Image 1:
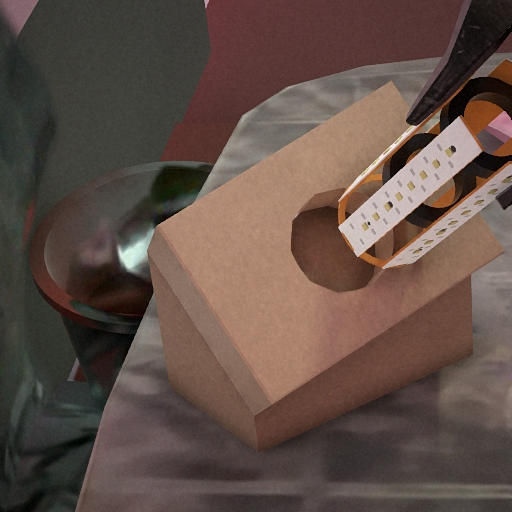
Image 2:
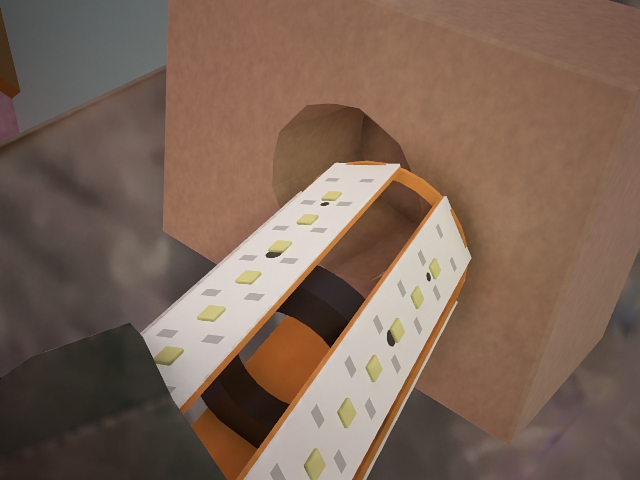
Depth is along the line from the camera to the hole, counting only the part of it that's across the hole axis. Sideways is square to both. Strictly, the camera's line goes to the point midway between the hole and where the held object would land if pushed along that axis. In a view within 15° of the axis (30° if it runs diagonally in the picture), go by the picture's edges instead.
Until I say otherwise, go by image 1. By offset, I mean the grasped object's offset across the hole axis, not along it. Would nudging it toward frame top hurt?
Yes
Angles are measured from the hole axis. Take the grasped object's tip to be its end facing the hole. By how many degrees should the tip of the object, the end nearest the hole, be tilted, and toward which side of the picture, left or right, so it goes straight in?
12° to the right
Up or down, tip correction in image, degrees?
Up 10°
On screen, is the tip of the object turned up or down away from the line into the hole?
down
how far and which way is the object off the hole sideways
15.2 mm right
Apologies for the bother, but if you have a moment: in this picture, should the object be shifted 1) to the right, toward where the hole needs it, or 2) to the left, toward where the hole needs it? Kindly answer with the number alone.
2
